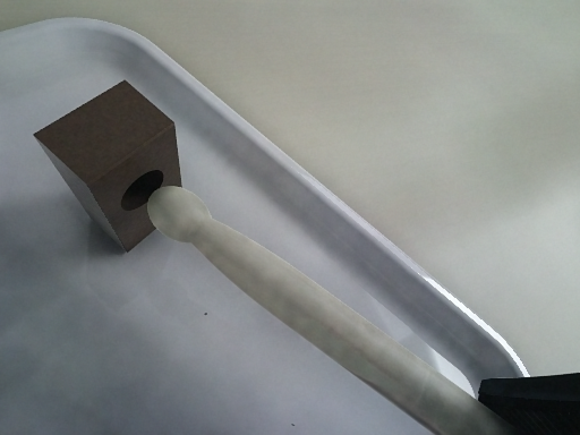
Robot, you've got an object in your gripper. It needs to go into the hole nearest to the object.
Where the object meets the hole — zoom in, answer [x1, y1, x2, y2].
[90, 150, 280, 340]
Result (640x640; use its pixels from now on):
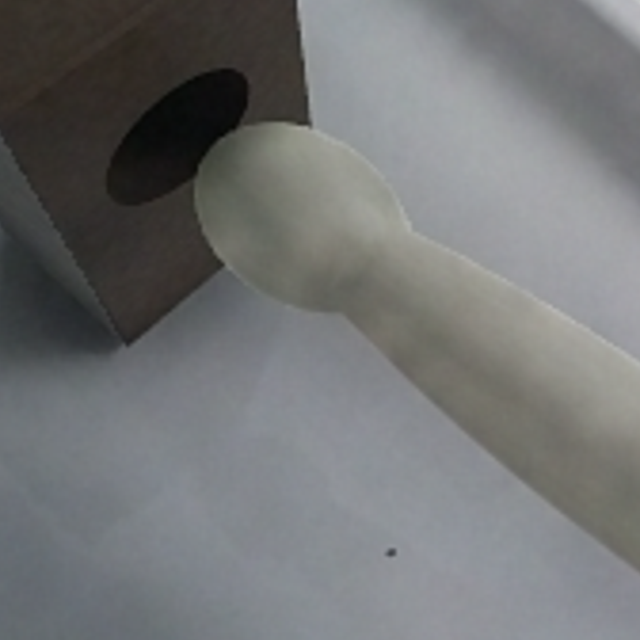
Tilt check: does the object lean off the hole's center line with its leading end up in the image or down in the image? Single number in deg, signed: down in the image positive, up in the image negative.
6
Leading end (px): (213, 152)
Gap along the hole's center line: 4 mm
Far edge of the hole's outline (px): (208, 162)
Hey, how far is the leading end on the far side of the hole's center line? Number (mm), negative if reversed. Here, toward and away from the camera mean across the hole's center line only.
-2
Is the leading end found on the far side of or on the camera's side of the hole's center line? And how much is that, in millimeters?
Camera's side, 2 mm
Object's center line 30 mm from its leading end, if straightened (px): (471, 385)
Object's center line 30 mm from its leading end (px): (495, 358)
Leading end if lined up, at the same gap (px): (212, 167)
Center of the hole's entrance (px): (180, 138)
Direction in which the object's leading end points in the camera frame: [-0.81, -0.58, 0.07]
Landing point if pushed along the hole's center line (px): (180, 122)
